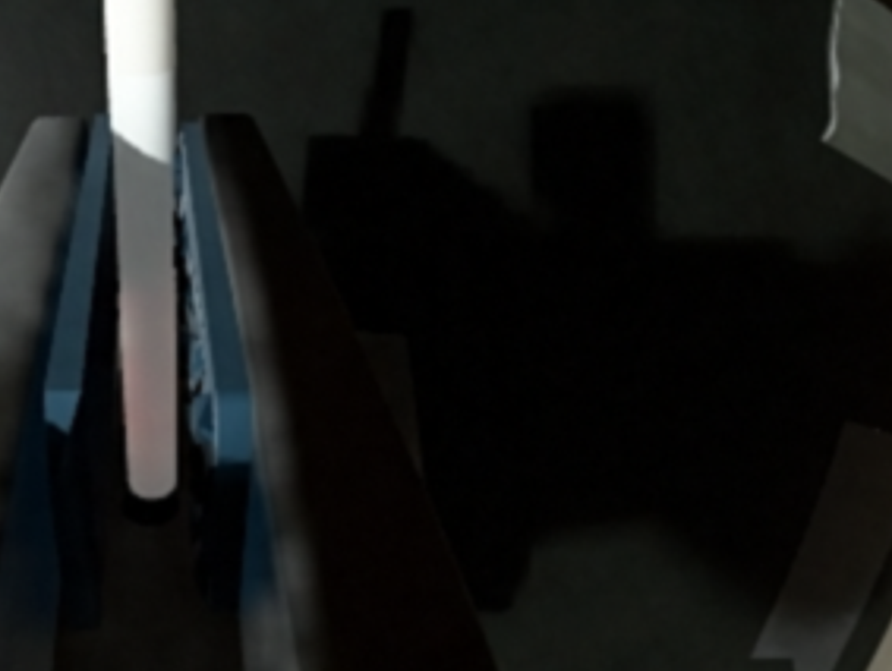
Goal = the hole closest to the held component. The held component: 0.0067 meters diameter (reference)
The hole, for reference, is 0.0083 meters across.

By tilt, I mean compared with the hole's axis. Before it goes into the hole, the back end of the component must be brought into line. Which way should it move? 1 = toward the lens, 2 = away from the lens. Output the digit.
2

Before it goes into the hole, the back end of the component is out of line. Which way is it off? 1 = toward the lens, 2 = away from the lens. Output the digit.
1

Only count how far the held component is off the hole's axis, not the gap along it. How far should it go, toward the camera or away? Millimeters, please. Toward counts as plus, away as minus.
+2.2 mm

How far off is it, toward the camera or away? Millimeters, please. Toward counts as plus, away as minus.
-2.2 mm
